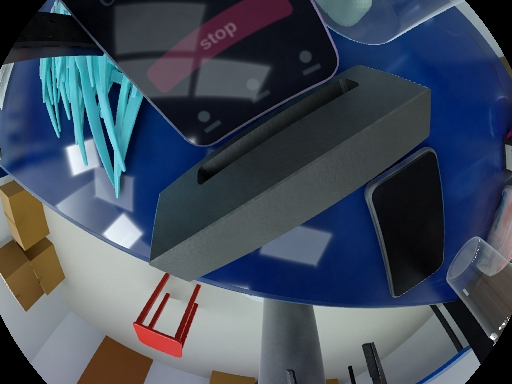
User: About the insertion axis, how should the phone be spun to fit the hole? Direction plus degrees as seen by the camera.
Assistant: CCW 8°
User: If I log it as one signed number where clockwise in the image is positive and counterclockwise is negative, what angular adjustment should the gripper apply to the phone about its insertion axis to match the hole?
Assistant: -8°
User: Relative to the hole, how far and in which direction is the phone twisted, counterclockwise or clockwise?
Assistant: It's twisted 8° clockwise.
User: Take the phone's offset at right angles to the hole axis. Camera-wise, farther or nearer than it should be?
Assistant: Farther
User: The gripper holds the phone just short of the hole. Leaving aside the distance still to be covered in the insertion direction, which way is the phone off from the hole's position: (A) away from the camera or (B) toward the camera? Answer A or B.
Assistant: A
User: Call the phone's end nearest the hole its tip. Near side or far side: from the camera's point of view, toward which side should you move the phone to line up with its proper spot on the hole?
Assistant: Near side
